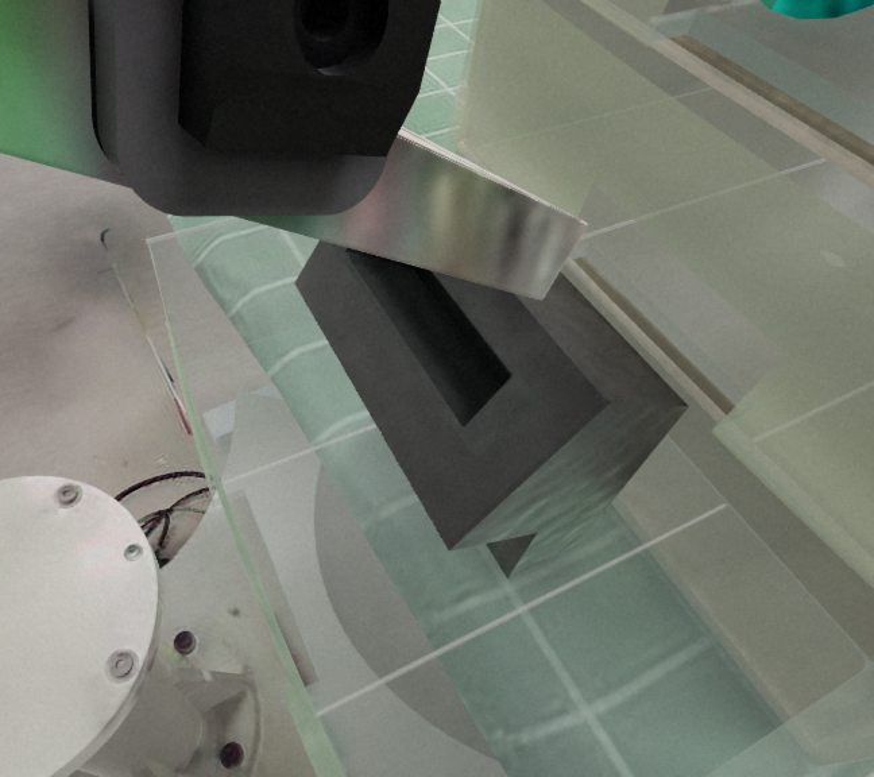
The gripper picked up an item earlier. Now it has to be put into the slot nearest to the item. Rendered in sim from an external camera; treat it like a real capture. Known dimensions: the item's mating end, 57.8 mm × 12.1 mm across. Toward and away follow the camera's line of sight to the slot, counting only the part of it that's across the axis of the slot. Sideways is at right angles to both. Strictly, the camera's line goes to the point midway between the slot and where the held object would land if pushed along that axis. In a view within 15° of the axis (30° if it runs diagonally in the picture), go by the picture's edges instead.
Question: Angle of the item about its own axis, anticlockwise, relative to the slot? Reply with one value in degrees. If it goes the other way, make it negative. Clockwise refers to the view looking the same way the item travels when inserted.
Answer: 13
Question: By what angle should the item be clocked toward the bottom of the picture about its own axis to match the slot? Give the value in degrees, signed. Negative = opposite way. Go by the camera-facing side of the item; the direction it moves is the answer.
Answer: 13
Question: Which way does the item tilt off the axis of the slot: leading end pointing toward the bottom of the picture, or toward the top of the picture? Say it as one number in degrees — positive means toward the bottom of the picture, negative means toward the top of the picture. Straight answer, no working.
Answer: 1
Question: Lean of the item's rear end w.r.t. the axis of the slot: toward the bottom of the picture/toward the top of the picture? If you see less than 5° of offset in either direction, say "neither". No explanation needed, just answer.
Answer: neither
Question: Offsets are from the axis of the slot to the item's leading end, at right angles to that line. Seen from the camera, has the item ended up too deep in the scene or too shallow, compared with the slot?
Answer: Too shallow
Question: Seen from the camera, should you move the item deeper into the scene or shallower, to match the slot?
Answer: Deeper
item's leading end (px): (448, 193)
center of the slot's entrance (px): (416, 304)
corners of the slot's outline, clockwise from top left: (376, 200), (512, 375), (463, 427), (344, 251)
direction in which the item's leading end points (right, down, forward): [0.75, 0.06, 0.66]
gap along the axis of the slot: 25.3 mm
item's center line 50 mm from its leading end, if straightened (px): (175, 87)
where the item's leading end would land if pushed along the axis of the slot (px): (531, 225)
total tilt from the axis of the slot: 1°
